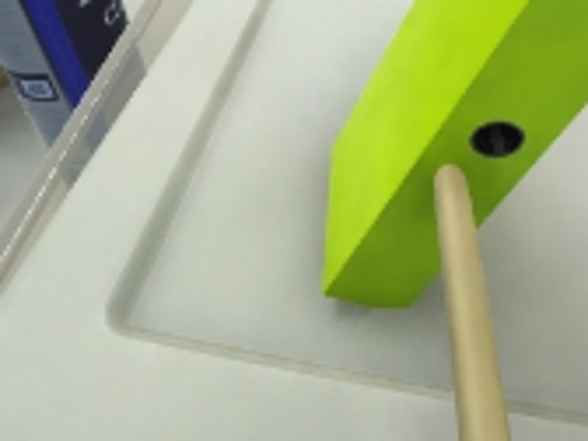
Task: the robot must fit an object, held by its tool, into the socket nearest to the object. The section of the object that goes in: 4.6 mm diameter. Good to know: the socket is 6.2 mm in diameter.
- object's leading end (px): [448, 172]
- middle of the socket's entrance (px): [497, 139]
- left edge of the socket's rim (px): [473, 142]
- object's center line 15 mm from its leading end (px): [463, 278]
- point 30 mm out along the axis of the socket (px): [559, 404]
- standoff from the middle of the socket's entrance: 2 mm
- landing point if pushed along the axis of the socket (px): [447, 163]

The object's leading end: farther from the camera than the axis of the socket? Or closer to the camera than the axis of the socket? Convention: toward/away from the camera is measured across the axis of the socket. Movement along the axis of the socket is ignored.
farther

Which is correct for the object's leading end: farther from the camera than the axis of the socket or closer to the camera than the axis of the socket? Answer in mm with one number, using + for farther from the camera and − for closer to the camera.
4

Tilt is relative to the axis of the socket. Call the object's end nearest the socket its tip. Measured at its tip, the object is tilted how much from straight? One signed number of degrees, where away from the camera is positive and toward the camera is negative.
+3°

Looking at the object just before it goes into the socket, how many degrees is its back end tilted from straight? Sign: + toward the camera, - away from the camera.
+3°

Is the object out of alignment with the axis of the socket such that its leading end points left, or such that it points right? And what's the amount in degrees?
0°
